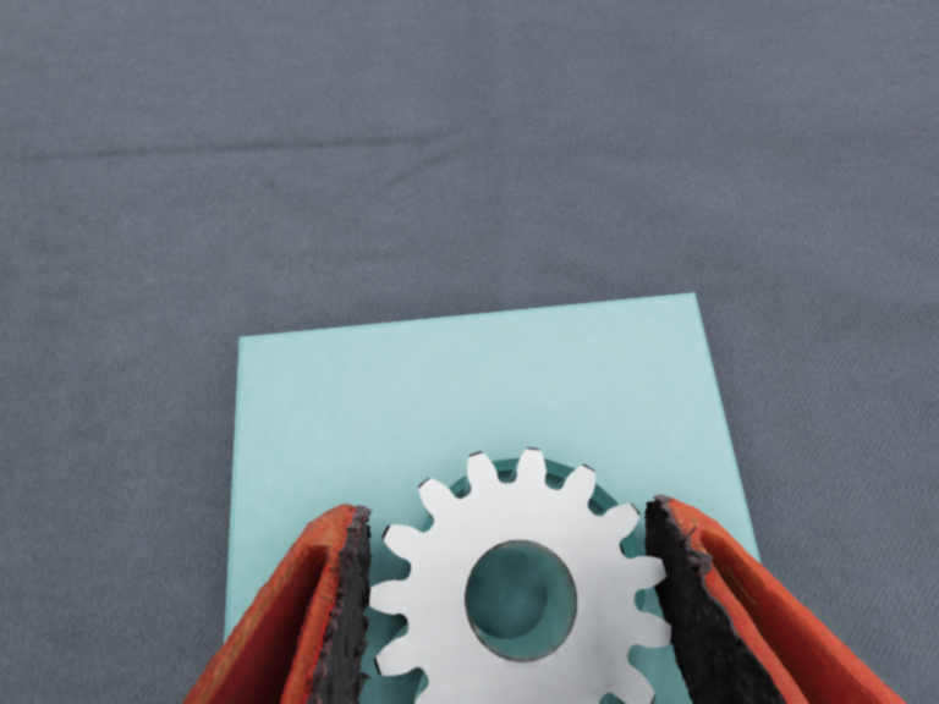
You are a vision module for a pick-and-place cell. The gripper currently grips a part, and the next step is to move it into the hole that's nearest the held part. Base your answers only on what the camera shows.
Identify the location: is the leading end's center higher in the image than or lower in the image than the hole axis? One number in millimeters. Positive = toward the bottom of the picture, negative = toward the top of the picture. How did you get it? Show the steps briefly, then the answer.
Leading end at [505, 592], hole at [528, 571]
Gap along the axis ≈ 4.1 mm
Pushed straight in, it lands at [505, 591]
Its miss has a component of 19.7 px toward the bottom of the picture
Scale that way ≈ 5.77 px/mm
Offset = 19.7 / 5.77 = 3.4 mm
Answer: 3.4
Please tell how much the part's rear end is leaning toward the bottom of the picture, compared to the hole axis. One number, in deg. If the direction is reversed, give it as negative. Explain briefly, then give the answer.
Leading end at [505, 592]
20 mm back along its center line: [516, 597]
If it were straight, that would be at [507, 599]
The difference has a component of 2.1 px toward the top of the picture
At about 7.39 px/mm, that's 2.1 / 7.39 = 0.3 mm
Its rear end leans asin(0.3 / 20) = 1° that way, so its leading end points toward the bottom of the picture
Answer: -1
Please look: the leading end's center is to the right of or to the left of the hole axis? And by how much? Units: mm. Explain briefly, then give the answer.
Leading end at [505, 592], hole at [528, 571]
Gap along the axis ≈ 4.1 mm
Pushed straight in, it lands at [505, 591]
Its miss has a component of 23.5 px to the left
Scale that way ≈ 5.38 px/mm
Offset = 23.5 / 5.38 = 4.4 mm
Answer: 4.4 mm left
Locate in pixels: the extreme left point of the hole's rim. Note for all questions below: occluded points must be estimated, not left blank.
[413, 571]
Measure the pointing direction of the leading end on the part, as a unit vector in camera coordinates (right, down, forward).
[-0.03, 0.35, 0.94]
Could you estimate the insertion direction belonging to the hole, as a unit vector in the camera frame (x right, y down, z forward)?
[0.04, 0.34, 0.94]
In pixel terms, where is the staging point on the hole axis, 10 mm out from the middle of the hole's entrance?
[531, 572]
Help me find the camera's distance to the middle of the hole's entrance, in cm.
11.7 cm
